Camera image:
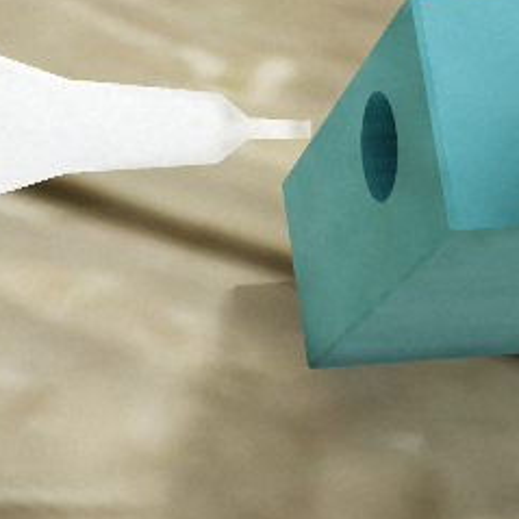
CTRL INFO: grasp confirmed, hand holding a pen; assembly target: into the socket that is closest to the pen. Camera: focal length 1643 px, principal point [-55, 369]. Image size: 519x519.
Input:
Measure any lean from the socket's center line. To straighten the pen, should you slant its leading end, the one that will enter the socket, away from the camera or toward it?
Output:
away
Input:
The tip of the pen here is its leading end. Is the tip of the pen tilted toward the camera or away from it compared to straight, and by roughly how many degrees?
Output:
Toward the camera, 8.1°
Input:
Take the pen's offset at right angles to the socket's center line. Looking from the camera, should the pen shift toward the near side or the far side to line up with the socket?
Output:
Far side
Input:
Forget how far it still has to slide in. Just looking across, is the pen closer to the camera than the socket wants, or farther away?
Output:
closer
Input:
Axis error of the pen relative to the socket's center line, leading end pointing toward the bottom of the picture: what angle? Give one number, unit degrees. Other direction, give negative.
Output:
4.5
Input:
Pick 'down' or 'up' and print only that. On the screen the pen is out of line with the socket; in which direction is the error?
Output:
up
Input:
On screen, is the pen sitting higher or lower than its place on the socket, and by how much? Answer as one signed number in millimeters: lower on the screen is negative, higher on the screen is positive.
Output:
+1.9 mm
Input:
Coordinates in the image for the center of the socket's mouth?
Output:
[378, 147]
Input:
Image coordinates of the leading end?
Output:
[310, 129]
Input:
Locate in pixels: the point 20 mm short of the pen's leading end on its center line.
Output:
[76, 126]
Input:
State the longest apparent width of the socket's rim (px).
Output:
112 px
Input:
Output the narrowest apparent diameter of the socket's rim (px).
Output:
36 px
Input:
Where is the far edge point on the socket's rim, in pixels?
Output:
[361, 148]
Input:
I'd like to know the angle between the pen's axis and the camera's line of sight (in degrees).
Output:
81.9 deg
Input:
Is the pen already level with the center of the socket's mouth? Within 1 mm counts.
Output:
No
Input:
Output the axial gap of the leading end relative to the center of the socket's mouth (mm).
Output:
6.4 mm
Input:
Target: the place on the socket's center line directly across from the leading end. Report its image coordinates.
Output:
[306, 152]
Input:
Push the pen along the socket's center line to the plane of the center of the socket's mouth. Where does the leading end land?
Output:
[383, 124]
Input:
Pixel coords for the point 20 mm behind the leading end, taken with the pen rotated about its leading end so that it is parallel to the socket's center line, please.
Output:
[79, 144]
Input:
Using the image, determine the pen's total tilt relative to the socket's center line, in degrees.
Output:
9.3 deg
